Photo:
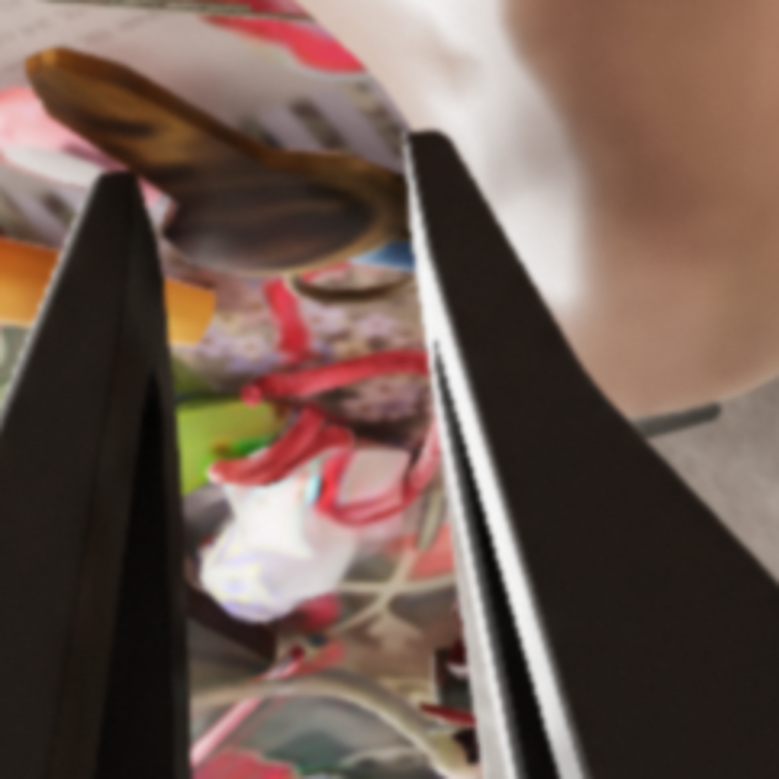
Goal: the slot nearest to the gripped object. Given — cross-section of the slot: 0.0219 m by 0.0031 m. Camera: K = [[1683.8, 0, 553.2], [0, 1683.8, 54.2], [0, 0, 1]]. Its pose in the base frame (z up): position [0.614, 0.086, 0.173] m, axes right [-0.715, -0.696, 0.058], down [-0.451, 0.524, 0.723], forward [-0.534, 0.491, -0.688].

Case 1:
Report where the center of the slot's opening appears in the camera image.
(634, 428)

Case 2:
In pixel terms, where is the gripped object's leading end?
(407, 289)

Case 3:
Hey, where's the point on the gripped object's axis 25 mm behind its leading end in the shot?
(272, 205)

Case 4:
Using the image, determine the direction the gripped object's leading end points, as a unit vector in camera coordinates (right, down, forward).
[0.37, 0.39, 0.85]

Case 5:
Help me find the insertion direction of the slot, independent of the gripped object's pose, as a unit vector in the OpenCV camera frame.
[0.35, 0.39, 0.85]

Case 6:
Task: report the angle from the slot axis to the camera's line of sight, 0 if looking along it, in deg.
22

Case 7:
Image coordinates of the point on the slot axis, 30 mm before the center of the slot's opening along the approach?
(544, 370)

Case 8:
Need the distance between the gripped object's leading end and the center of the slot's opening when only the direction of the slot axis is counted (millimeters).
54.9

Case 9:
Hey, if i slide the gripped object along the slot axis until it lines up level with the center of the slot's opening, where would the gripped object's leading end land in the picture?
(600, 412)

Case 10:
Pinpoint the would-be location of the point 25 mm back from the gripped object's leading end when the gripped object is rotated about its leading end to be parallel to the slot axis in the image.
(275, 205)

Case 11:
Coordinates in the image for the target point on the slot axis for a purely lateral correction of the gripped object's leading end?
(448, 308)

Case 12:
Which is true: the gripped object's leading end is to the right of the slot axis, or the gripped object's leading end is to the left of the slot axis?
left

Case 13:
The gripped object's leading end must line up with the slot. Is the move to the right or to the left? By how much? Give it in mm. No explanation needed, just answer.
4.3 mm right

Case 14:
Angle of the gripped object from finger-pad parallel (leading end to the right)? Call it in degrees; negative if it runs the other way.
25

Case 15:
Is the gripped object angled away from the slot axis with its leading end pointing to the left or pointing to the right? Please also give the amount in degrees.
1° right

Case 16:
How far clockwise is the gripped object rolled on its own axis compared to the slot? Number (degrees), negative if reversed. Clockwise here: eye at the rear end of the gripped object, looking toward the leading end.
-1

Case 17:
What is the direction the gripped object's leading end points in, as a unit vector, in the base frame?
[-0.89, 0.36, -0.28]

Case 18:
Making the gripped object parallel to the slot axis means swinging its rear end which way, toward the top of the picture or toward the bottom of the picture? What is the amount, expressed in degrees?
0°

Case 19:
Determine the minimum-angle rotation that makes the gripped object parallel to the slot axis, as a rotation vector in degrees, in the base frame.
[0, 0, -1]

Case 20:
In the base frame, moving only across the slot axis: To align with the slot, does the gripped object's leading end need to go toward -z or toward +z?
+z

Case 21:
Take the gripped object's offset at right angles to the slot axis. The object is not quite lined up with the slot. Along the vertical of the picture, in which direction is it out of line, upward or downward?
Upward

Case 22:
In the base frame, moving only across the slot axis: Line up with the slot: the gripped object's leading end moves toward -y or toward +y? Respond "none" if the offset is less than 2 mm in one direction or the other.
-y

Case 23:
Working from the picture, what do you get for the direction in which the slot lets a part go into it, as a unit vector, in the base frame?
[-0.88, 0.38, -0.28]
